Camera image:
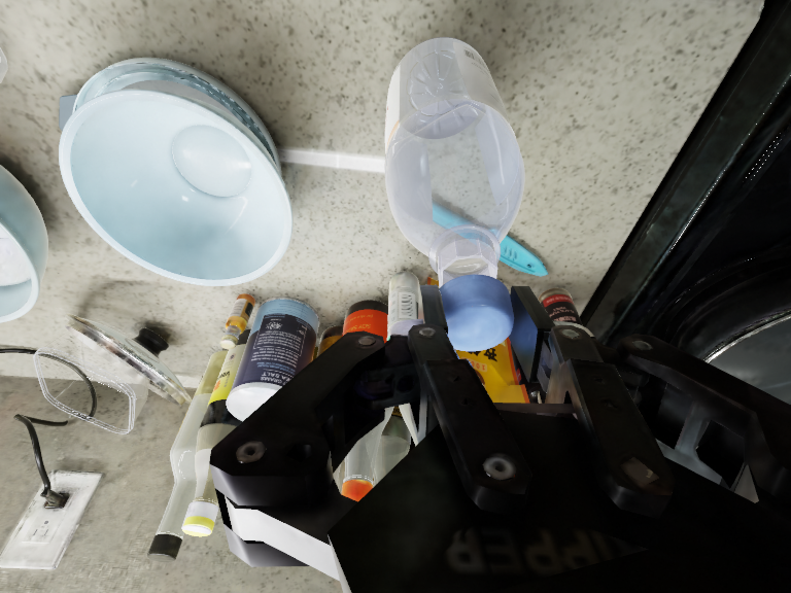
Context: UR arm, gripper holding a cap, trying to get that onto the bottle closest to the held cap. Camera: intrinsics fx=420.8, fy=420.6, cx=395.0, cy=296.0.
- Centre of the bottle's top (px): [467, 278]
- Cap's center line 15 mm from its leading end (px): [475, 329]
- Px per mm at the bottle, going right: 2.3
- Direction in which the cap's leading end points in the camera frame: [0.01, -0.72, 0.70]
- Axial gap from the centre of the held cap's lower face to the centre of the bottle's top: 12.7 mm
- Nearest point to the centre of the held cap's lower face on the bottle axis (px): [471, 298]
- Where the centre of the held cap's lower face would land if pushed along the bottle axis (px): [467, 281]
